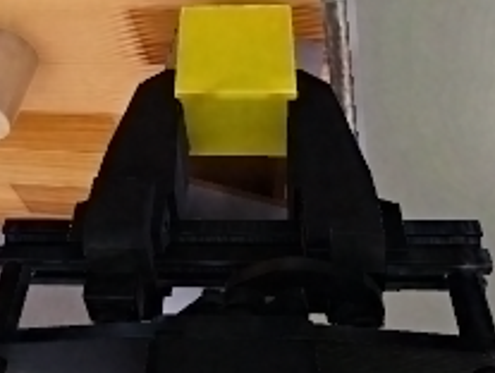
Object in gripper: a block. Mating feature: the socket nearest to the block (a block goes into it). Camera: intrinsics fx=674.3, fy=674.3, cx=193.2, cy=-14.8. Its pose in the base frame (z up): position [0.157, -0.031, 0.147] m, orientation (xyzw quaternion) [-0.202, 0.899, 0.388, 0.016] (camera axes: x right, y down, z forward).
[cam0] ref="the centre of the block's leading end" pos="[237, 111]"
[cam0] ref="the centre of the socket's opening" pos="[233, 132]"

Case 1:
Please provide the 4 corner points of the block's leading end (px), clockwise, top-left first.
[188, 69], [287, 68], [293, 158], [183, 158]
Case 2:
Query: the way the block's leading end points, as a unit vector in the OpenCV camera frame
[0.08, 0.71, 0.70]
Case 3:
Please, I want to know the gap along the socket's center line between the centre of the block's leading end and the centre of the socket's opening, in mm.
5
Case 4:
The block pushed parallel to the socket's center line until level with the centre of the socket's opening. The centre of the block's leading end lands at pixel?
[234, 120]
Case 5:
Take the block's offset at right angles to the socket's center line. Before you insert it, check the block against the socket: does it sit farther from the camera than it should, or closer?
Farther
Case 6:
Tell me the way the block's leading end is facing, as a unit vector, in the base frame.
[-0.43, 0.90, -0.02]
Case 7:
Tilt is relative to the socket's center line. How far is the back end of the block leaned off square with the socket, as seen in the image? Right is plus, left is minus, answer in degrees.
-12.9°
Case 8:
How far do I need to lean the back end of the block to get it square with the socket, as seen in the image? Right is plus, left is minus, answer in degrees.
12.9°
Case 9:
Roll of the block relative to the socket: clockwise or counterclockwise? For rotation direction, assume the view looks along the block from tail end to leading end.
Counterclockwise
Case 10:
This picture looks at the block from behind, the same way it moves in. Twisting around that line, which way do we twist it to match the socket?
Clockwise.
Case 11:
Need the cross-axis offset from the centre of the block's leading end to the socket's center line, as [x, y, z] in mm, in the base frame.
[-0.2, 0.0, 4.0]
